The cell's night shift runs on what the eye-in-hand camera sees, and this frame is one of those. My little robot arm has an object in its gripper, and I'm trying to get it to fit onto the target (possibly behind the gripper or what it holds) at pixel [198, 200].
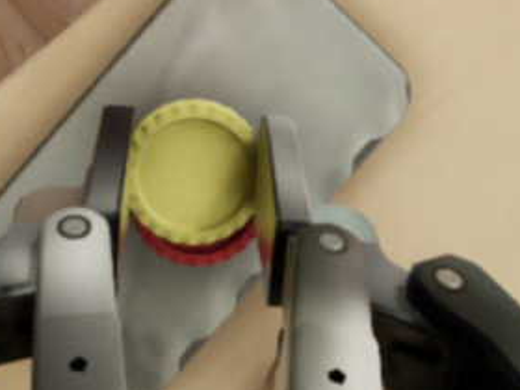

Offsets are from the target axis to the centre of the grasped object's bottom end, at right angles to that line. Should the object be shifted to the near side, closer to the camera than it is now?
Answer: No
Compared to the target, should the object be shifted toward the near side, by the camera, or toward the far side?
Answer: Toward the far side, 7.9 mm.
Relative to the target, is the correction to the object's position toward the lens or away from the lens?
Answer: Away from the lens
